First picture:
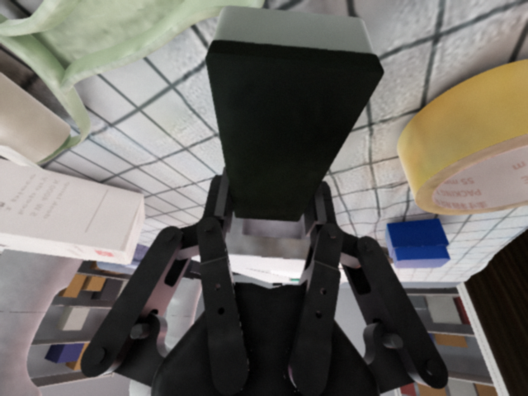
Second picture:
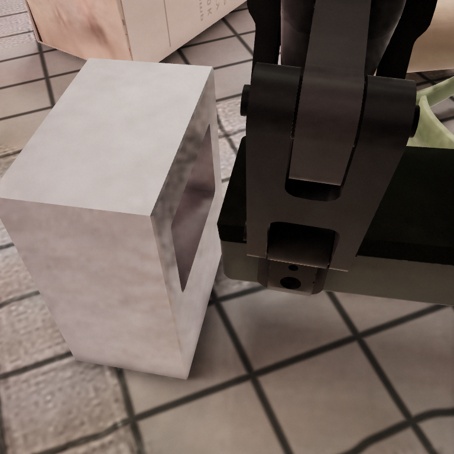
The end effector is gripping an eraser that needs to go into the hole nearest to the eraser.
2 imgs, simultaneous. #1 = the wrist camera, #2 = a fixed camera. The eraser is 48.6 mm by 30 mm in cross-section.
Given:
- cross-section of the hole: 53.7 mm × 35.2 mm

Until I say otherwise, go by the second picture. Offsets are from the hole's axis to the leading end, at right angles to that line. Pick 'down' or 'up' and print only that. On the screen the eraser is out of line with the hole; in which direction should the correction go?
down
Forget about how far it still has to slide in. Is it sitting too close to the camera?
No
